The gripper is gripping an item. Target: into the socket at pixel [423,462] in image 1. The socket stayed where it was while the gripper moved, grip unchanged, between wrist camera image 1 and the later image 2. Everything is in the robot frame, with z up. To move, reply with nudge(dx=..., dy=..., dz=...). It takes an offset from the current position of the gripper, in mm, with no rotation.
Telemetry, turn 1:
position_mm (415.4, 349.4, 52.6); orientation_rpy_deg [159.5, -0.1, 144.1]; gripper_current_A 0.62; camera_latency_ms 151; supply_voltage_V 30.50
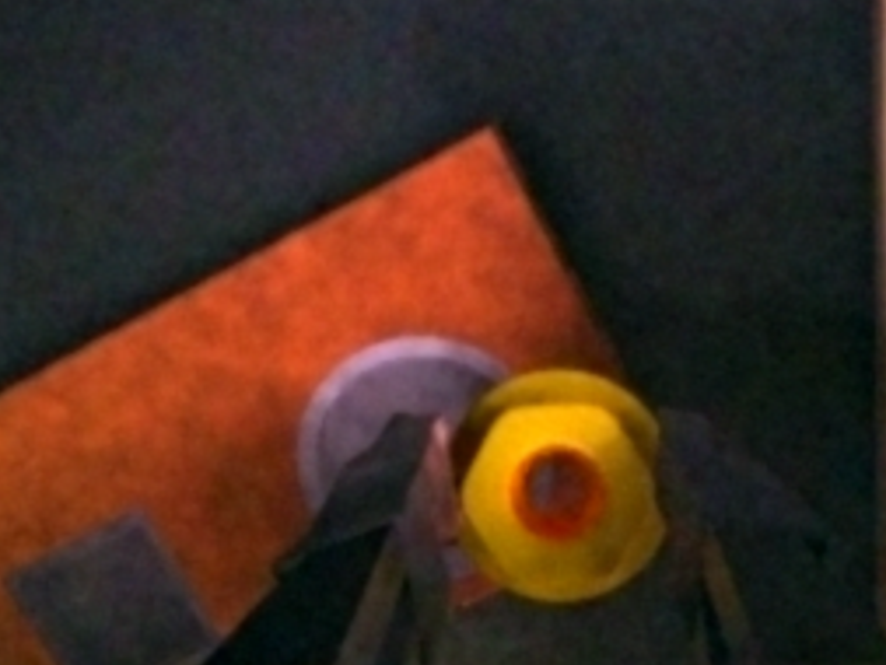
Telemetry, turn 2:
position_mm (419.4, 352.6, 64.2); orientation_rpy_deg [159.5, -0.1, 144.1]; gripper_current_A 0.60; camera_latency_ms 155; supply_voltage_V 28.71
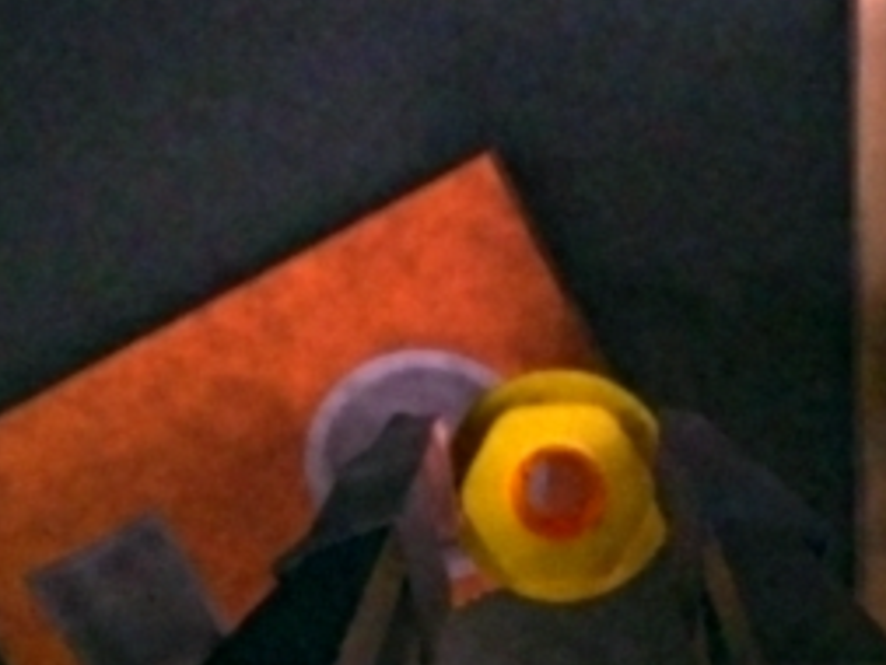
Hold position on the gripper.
nudge(dx=0.0, dy=0.0, dz=0.0)

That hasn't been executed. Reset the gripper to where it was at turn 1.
nudge(dx=-4.0, dy=-3.2, dz=-11.6)
